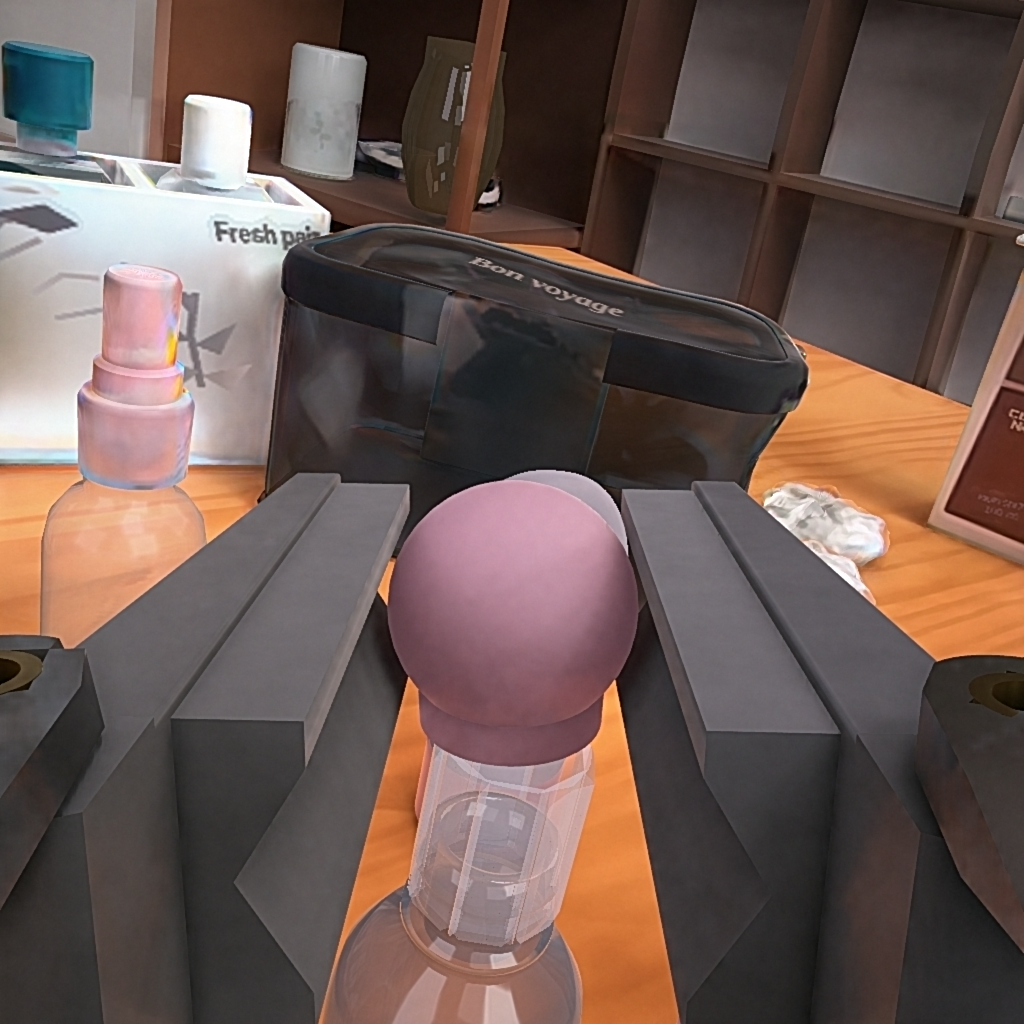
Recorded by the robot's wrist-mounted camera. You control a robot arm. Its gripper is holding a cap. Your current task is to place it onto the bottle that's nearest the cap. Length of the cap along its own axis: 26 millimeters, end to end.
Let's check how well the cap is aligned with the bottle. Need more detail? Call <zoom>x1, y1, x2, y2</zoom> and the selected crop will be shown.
<zoom>280, 460, 750, 930</zoom>
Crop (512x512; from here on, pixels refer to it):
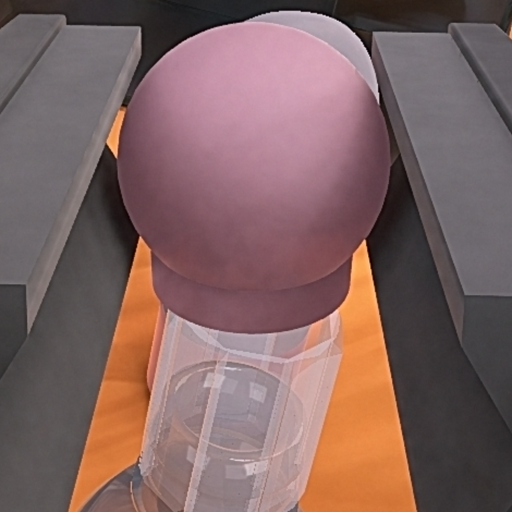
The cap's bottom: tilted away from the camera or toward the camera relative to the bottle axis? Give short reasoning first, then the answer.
If it were straight, the cap would be seen about 56° from end-on
It's seen about 59° from end-on
Its back end leans 59 - 56 = 3° away from the camera, so its bottom points toward the camera
Final answer: Toward
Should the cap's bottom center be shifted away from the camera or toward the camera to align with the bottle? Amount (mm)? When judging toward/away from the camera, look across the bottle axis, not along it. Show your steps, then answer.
Bottom at (251, 279), bottle at (257, 307)
Gap along the axis ≈ 4.8 mm
Pushed straight on, it lands at (241, 320)
Its miss has a component of 16.3 px toward the camera
Scale that way ≈ 5.93 px/mm
Offset = 16.3 / 5.93 = 2.7 mm
Final answer: Away, 2.7 mm
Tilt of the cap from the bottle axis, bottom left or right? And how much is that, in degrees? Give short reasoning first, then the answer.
Bottom at (251, 279)
20 mm back along its center line: (255, 88)
If it were straight, that would be at (293, 97)
The difference has a component of 39.2 px left
At about 11.01 px/mm, that's 39.2 / 11.01 = 3.6 mm
Its back end leans asin(3.6 / 20) = 10° that way, so its bottom points right
Final answer: Right, 10 deg
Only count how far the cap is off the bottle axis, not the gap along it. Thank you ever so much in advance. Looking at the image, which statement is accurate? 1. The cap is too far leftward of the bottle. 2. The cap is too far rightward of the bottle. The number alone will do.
1
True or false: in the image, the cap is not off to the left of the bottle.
False
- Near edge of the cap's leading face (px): (236, 335)
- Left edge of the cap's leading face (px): (153, 271)
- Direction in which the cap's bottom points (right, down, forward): [-0.02, 0.94, 0.34]
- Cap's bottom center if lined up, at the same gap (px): (267, 267)
